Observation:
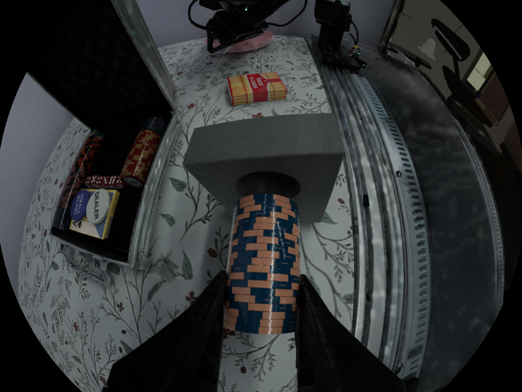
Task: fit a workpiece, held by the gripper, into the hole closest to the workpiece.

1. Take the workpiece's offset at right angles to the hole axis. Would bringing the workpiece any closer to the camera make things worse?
No
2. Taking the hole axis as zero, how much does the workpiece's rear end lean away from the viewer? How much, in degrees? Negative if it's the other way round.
-9
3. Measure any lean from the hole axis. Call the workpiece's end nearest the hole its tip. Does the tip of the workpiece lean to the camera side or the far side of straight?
It leans to the far side, by 9°.
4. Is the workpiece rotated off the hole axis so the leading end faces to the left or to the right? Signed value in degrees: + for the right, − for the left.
0
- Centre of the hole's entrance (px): (267, 189)
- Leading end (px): (266, 211)
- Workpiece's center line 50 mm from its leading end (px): (262, 294)
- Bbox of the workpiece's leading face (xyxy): [234, 193, 298, 224]
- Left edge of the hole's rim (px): (234, 187)
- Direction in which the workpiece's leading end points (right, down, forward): [0.06, -0.84, 0.54]
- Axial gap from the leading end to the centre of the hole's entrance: 12.5 mm
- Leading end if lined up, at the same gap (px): (267, 207)
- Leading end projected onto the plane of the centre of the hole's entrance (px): (267, 192)
